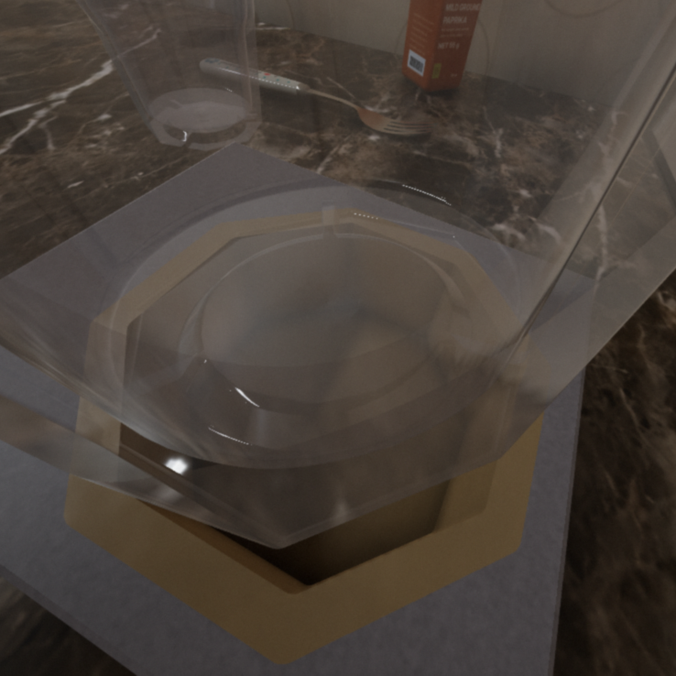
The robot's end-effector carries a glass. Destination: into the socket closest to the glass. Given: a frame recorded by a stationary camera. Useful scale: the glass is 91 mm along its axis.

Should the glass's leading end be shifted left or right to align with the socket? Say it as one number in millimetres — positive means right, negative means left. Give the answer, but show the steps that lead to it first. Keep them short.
Lower end at [329, 315], socket at [332, 345]
Gap along the axis ≈ 8.8 mm
Pushed straight in, it lands at [329, 343]
Its miss has a component of 2.2 px left
Scale that way ≈ 5.37 px/mm
Offset = 2.2 / 5.37 = 0.4 mm
Answer: 0.4
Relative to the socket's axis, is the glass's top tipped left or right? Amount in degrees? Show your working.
Lower end at [329, 315]
30 mm back along its center line: [291, 112]
If it were straight, that would be at [325, 130]
The difference has a component of 35.9 px left
At about 10.17 px/mm, that's 35.9 / 10.17 = 3.5 mm
Its top leans asin(3.5 / 30) = 7° that way, so its lower end points right
Answer: left, 7 degrees
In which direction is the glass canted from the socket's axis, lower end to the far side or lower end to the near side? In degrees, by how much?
near side, 8 degrees
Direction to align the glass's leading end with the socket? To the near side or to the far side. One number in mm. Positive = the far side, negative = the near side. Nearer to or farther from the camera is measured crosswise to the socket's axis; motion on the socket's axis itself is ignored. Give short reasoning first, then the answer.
Lower end at [329, 315], socket at [332, 345]
Gap along the axis ≈ 8.8 mm
Pushed straight in, it lands at [329, 343]
Its miss has a component of 1.9 px to the far side
Scale that way ≈ 4.49 px/mm
Offset = 1.9 / 4.49 = 0.4 mm
Answer: -0.4
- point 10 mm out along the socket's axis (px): [331, 313]
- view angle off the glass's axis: 46 degrees
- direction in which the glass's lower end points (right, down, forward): [0.01, 0.69, 0.72]
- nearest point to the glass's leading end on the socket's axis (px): [331, 317]
